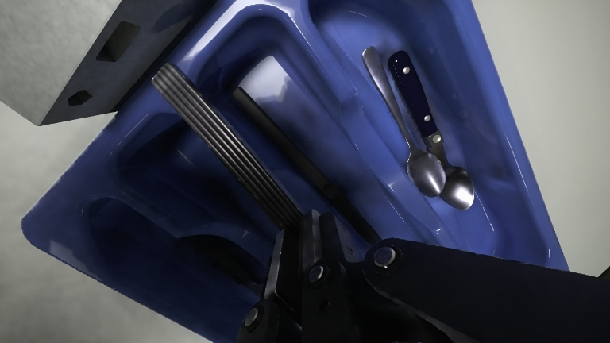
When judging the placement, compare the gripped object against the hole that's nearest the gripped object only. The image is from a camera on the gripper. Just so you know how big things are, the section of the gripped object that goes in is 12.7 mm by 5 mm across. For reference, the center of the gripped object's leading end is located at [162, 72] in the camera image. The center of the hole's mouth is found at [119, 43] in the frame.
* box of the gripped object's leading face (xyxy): [149, 60, 174, 82]
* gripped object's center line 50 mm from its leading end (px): [249, 169]
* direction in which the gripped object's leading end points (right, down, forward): [-0.62, -0.76, -0.20]
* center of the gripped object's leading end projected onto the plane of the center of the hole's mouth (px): [126, 37]
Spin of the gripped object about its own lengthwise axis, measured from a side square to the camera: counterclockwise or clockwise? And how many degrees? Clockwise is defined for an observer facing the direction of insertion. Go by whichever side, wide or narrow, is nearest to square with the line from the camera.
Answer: counterclockwise, 25°
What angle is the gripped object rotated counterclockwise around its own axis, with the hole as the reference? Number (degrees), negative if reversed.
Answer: -1
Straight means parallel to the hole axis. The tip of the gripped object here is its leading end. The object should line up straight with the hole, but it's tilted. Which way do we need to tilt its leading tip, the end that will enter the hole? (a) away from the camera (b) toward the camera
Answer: b
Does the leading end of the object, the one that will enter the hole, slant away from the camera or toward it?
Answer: away
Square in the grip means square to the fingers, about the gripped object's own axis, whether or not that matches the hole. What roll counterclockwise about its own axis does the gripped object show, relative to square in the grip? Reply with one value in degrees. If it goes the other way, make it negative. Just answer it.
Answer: 3
